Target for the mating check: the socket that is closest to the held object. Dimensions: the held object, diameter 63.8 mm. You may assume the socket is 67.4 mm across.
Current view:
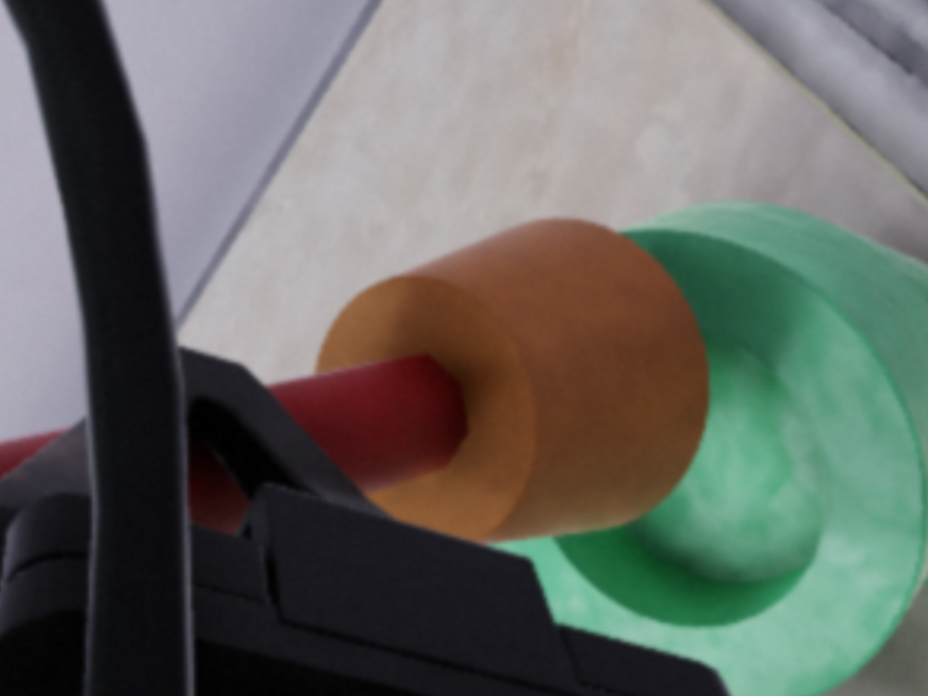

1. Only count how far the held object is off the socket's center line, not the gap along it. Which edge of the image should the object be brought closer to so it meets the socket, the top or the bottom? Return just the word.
bottom

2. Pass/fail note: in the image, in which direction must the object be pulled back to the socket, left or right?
Right

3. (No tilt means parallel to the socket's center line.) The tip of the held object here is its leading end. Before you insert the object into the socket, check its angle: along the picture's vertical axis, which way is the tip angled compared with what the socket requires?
Down

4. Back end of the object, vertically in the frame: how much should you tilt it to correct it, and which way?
5°, down

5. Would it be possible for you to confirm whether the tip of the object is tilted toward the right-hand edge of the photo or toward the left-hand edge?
It is tilted toward the right-hand edge.

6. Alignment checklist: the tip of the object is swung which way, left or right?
right
